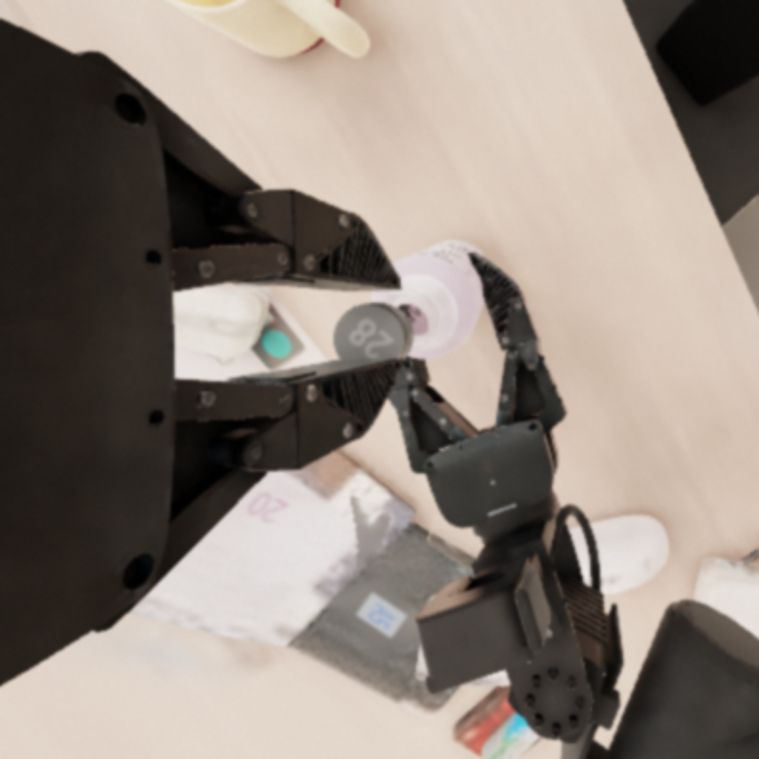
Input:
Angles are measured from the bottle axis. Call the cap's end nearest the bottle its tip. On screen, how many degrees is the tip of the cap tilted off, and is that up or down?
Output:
14°, down
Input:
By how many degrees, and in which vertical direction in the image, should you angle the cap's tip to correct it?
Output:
14° up
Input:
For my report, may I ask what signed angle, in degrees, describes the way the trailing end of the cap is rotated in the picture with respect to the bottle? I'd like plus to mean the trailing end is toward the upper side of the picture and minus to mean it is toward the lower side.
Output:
+14°
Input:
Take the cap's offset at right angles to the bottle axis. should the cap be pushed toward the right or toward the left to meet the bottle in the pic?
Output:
toward the right
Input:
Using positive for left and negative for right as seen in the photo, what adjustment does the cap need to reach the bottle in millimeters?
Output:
-7 mm
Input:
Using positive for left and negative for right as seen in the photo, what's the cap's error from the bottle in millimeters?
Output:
+7 mm
